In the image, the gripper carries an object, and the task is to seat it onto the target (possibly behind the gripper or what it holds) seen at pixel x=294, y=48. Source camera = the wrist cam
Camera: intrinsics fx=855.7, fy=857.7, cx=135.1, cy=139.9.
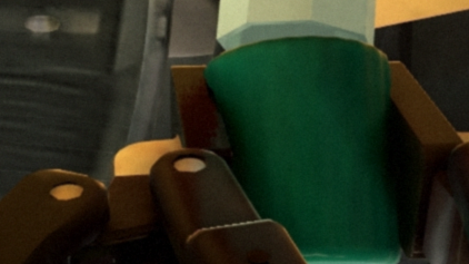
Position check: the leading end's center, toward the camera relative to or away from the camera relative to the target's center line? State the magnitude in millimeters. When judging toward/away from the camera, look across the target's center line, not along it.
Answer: away, 3 mm
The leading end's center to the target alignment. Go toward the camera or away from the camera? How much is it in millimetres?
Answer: toward, 3 mm
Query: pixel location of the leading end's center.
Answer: (294, 64)
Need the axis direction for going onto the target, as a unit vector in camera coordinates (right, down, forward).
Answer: [0.10, -0.97, 0.22]
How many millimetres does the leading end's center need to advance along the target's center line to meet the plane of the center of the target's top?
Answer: 2 mm
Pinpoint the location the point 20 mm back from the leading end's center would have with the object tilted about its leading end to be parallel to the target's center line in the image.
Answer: (287, 168)
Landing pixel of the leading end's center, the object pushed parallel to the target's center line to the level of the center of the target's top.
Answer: (294, 53)
